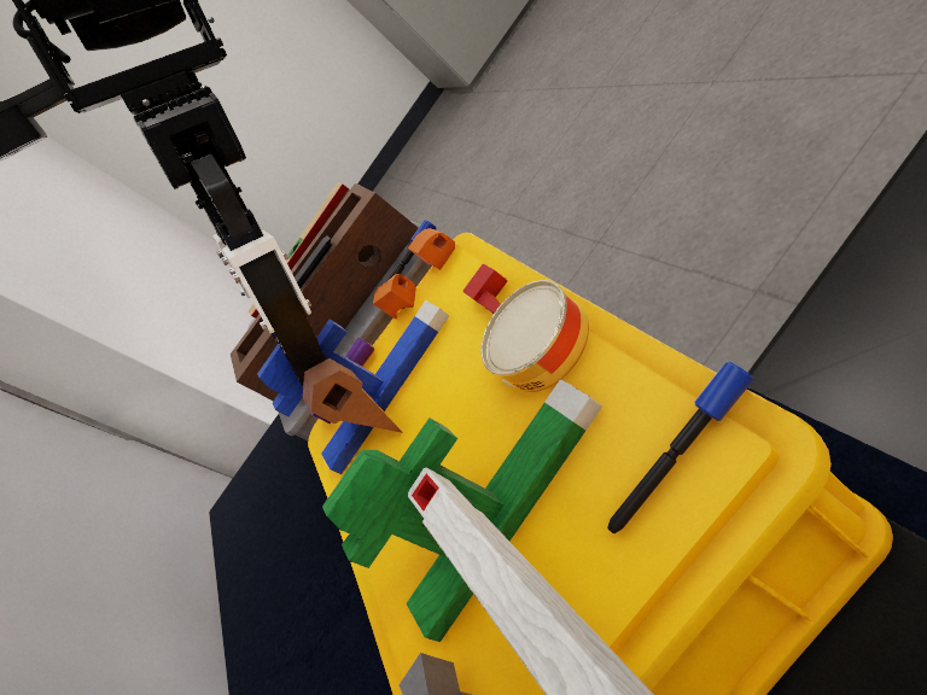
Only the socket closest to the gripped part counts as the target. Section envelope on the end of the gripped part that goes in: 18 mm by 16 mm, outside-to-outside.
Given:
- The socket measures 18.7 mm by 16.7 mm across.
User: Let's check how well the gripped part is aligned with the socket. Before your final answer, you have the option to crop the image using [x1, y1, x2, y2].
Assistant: [270, 300, 580, 610]
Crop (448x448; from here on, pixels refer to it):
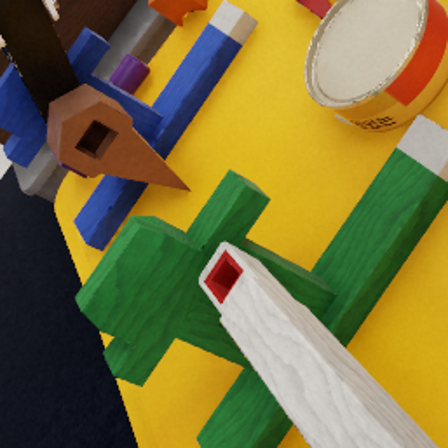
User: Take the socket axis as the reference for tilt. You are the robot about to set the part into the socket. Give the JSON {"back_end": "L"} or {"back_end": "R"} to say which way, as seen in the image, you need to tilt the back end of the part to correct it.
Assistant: {"back_end": "R"}
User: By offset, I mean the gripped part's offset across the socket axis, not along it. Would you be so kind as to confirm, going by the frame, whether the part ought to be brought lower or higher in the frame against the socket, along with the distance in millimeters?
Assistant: Lower, 16.1 mm
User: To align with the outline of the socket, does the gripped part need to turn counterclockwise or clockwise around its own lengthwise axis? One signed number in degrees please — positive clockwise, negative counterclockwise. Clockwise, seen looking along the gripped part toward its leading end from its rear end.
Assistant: -1
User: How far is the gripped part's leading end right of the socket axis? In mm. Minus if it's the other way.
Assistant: 1.9
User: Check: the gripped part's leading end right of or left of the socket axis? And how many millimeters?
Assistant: right, 1.9 mm
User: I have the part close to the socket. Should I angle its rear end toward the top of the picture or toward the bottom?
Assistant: Bottom
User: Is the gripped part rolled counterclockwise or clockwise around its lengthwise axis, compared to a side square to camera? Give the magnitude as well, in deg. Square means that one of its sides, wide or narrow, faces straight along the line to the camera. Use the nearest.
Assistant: counterclockwise, 18°
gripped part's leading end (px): [224, 266]
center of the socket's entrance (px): [96, 140]
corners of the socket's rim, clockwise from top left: [93, 119], [118, 132], [99, 161], [74, 148]
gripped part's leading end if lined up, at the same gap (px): [220, 305]
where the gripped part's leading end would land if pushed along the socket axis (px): [98, 112]
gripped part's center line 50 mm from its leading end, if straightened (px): [283, 339]
